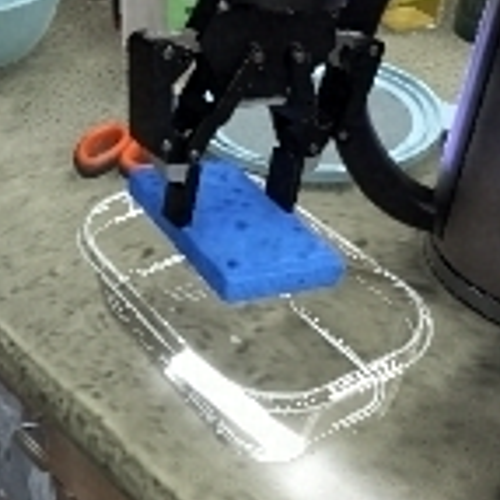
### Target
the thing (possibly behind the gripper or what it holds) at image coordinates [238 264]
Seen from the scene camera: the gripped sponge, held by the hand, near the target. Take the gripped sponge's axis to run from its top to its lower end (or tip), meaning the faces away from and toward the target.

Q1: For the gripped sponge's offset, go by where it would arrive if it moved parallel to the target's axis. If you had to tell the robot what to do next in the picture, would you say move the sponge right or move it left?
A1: I'd say move it right.
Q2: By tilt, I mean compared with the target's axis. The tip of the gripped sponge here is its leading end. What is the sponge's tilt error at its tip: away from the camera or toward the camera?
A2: The tip is off by 6° toward the camera.
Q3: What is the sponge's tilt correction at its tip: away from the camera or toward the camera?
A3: The tip needs 6° away from the camera.
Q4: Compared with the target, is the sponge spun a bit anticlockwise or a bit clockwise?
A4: clockwise
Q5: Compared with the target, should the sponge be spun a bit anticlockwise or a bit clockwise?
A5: anticlockwise
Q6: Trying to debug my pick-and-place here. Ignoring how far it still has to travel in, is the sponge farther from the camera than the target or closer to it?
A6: Farther
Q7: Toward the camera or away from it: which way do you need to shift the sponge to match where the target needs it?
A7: Toward
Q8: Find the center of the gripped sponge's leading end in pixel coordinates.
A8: [225, 235]
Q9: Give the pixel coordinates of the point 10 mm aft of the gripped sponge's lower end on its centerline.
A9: [229, 219]
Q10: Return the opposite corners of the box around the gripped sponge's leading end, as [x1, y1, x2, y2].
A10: [123, 178, 343, 306]
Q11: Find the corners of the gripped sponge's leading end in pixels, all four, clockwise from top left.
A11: [123, 190], [227, 178], [343, 286], [224, 306]
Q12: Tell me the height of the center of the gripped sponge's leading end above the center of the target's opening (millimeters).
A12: 10
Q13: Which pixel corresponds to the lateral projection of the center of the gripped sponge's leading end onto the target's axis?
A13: [239, 250]
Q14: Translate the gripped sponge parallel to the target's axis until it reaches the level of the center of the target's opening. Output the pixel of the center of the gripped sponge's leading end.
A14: [225, 248]
